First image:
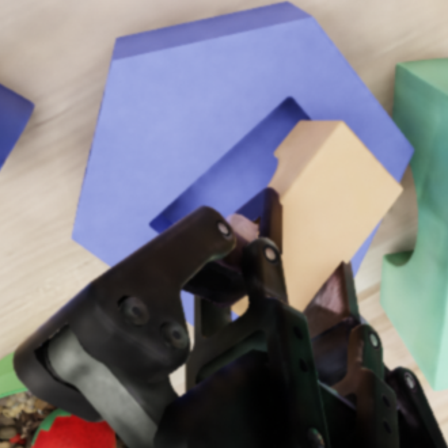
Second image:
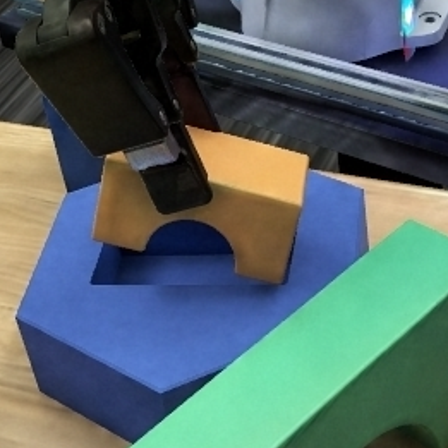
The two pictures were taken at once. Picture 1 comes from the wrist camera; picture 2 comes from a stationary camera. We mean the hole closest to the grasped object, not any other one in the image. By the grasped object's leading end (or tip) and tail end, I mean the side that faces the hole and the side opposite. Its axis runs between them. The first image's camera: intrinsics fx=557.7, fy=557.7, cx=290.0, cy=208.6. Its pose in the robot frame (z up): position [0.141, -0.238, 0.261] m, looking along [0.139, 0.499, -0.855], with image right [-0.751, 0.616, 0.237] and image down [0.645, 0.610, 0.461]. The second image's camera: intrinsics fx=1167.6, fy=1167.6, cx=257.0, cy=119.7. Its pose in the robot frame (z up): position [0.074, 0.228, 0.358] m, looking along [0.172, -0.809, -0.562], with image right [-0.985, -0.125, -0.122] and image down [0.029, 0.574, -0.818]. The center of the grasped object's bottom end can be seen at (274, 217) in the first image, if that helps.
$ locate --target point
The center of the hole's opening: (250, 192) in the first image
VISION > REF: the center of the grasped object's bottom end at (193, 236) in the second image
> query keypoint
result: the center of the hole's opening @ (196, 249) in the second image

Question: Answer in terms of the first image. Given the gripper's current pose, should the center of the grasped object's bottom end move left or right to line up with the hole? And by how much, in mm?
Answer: Left, 6 mm
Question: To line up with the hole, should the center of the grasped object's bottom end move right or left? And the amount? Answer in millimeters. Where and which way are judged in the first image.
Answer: Left, 6 mm
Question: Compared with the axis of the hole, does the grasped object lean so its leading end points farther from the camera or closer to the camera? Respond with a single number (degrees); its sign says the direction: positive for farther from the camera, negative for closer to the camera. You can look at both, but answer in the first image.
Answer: 13.7
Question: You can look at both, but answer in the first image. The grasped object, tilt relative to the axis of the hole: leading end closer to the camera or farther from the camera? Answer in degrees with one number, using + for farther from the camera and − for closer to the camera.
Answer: 13.7
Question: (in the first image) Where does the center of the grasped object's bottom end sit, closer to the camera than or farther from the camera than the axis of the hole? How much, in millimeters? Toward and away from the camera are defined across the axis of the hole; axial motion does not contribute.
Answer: Farther, 8 mm
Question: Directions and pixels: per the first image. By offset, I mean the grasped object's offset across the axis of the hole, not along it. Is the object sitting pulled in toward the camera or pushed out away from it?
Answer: Pushed out away from the camera, 8 mm.
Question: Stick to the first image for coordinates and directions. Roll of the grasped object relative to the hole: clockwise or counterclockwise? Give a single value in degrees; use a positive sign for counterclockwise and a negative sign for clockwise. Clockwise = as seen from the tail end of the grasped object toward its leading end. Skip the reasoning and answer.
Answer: 2.2
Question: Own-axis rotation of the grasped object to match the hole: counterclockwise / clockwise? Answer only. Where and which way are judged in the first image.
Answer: Clockwise
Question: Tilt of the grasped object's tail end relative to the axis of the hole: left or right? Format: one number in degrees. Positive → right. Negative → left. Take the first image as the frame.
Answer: 15.5
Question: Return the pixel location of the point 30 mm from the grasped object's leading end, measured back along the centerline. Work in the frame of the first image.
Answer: (303, 229)
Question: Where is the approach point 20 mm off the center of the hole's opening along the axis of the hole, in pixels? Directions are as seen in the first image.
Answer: (258, 214)
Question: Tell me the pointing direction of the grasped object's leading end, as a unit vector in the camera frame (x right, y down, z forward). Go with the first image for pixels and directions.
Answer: [-0.40, -0.14, 0.91]
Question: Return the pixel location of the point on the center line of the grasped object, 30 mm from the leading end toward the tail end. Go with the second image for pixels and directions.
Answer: (208, 175)
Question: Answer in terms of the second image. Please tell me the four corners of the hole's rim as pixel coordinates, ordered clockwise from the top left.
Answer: (112, 217), (299, 214), (288, 284), (88, 285)
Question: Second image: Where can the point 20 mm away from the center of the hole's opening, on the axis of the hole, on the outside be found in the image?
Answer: (188, 211)
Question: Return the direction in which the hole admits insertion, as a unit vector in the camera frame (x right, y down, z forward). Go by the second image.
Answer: [0.12, 0.82, 0.56]
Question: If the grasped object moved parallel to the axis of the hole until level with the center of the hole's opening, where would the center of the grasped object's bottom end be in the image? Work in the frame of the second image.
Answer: (198, 263)
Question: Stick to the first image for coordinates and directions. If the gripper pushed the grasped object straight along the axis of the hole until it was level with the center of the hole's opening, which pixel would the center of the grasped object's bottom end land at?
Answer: (267, 201)
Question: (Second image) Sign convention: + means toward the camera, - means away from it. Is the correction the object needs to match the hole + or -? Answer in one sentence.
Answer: The correction is -.
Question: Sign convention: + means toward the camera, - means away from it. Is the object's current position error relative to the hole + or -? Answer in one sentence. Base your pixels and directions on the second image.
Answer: The error is +.
